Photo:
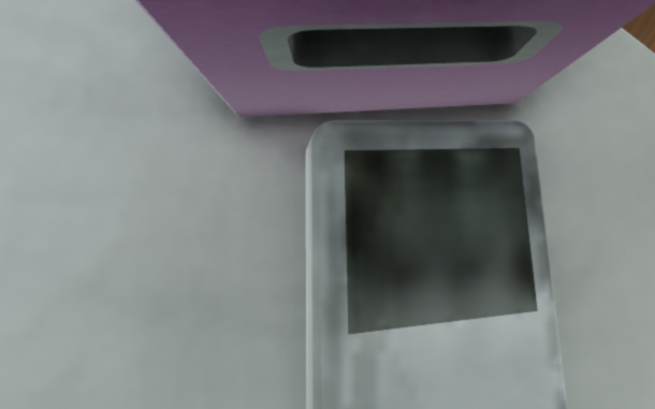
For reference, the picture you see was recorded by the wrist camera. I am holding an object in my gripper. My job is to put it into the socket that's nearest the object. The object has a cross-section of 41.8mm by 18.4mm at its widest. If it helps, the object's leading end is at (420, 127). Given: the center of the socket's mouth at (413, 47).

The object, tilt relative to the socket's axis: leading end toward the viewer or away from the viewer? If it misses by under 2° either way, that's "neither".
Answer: away
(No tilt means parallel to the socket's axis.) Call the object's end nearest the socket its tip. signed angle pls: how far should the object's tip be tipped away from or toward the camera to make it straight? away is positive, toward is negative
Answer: -4°
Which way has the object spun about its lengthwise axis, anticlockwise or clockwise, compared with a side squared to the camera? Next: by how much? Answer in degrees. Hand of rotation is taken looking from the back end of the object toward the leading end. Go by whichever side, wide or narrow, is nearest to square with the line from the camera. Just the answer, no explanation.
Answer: 16° clockwise
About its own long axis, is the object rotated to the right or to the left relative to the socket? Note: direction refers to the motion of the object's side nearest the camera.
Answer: right
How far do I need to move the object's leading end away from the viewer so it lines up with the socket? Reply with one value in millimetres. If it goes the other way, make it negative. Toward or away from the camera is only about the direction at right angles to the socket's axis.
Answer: 1.9
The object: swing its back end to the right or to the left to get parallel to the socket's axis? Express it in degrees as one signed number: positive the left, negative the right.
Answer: -1
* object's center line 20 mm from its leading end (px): (427, 235)
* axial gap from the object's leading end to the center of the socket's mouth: 16.6 mm
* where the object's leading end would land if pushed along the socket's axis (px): (414, 45)
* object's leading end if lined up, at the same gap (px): (419, 129)
